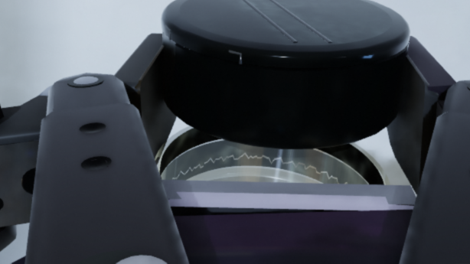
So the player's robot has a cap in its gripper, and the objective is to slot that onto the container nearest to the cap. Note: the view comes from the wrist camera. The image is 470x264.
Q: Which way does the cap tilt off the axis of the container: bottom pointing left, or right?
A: Right
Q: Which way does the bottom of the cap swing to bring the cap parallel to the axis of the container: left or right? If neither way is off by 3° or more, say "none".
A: Left
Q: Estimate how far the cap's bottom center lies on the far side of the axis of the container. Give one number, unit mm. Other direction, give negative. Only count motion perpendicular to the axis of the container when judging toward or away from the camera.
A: 20
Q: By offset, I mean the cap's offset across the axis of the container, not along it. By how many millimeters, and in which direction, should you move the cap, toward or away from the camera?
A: 20 mm toward the camera
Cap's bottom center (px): [280, 91]
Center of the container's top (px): [273, 168]
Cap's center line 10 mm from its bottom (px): [282, 51]
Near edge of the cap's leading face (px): [272, 149]
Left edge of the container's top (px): [156, 151]
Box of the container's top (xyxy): [153, 114, 393, 250]
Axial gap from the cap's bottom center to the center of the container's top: 9 mm
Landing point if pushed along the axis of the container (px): [275, 125]
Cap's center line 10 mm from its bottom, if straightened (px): [285, 51]
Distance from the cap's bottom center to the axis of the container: 20 mm
